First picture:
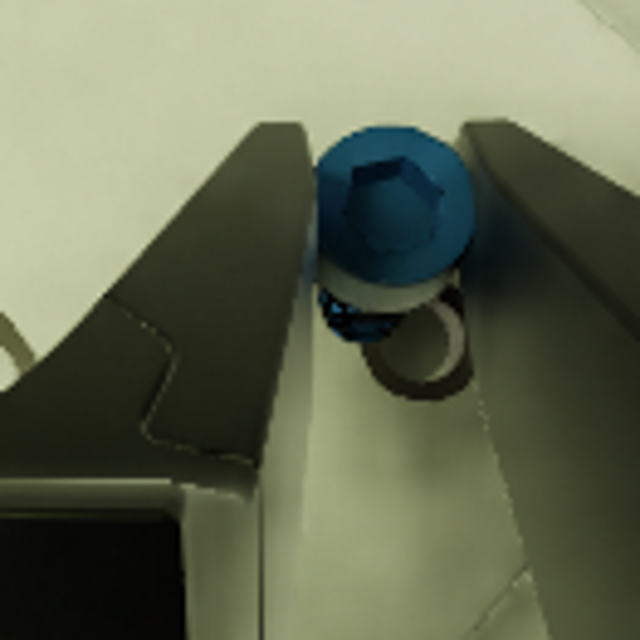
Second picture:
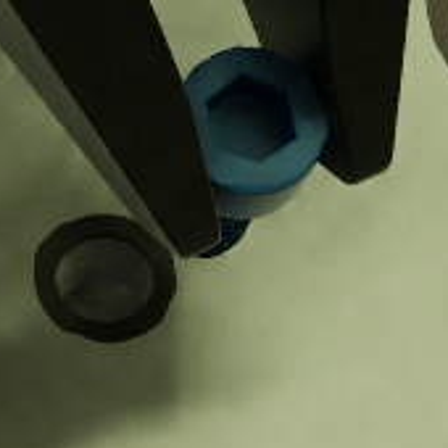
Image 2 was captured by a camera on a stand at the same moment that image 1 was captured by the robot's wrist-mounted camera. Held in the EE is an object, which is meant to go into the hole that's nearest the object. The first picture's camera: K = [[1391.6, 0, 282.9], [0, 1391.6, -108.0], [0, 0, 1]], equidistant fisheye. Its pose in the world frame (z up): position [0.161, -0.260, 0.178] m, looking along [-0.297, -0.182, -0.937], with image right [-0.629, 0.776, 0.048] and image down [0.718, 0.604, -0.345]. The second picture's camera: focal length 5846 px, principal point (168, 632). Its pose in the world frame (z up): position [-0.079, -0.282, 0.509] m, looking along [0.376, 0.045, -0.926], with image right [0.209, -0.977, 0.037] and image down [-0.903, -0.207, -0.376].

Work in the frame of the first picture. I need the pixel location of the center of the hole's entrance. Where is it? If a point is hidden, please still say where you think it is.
(422, 339)
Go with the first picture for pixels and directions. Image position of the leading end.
(362, 300)
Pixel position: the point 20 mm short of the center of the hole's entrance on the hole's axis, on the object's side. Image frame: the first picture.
(455, 331)
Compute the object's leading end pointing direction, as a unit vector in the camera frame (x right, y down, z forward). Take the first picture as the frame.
[-0.03, 0.53, 0.85]
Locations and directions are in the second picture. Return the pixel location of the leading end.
(200, 214)
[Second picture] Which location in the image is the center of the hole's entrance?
(104, 277)
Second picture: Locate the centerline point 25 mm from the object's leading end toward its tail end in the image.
(245, 130)
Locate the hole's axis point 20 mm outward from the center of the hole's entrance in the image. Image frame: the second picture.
(111, 177)
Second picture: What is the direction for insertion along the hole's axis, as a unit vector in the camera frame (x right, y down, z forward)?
[-0.04, 0.38, 0.93]
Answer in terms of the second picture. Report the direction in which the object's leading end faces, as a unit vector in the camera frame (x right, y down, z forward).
[-0.14, 0.21, 0.97]
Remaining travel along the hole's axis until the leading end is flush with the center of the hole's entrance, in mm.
12.3 mm
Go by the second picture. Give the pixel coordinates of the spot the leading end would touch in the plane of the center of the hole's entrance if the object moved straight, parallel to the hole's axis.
(194, 274)
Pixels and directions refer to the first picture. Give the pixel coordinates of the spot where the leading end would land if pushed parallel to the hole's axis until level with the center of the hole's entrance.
(349, 308)
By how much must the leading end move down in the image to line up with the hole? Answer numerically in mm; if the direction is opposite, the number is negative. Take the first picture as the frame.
3.3
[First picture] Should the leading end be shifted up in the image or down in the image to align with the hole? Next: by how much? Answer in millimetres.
Down, 3.3 mm
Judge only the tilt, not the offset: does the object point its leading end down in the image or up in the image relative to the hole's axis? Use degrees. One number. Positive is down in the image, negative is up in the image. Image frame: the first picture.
12
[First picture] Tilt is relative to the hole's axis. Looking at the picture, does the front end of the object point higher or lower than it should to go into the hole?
lower
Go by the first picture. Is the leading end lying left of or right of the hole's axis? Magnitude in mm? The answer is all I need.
Left, 7.4 mm
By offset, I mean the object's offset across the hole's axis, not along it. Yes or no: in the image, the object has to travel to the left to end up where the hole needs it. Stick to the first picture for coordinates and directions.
No
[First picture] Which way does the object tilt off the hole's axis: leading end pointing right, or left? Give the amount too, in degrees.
Right, 1°
